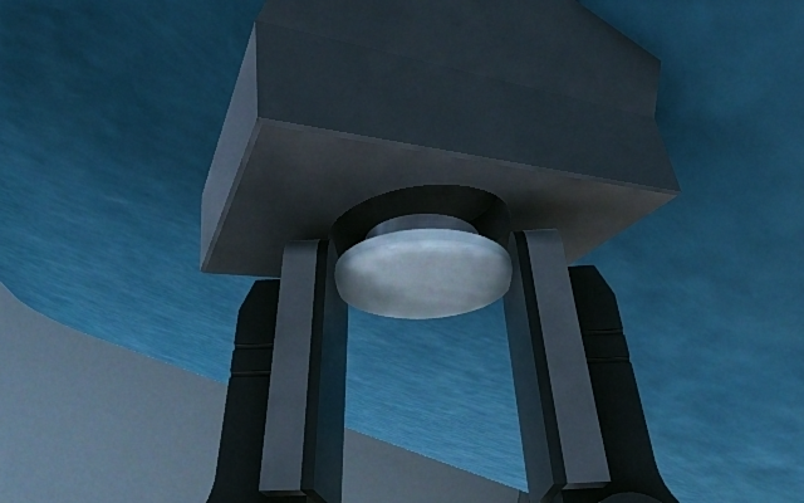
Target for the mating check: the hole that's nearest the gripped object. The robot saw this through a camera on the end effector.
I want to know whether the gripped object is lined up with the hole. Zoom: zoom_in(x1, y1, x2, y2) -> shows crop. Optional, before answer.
zoom_in(250, 90, 570, 410)
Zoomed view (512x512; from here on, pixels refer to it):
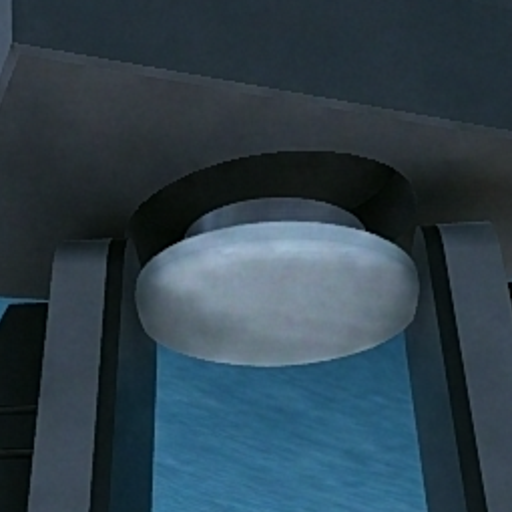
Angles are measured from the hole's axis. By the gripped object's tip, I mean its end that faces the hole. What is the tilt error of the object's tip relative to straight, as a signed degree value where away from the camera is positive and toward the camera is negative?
+2°
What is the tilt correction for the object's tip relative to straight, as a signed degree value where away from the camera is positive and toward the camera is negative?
-2°
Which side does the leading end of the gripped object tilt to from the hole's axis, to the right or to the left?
right
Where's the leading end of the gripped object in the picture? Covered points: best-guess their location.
[274, 243]
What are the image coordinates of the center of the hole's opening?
[271, 229]
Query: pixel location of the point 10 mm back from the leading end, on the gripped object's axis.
[278, 332]
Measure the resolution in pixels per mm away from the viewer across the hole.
4.2
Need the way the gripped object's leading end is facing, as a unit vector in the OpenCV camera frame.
[-0.03, -0.90, 0.44]
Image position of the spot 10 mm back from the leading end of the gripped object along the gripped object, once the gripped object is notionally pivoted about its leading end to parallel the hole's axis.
[287, 332]
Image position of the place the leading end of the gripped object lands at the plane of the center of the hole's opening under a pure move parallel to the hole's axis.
[272, 229]
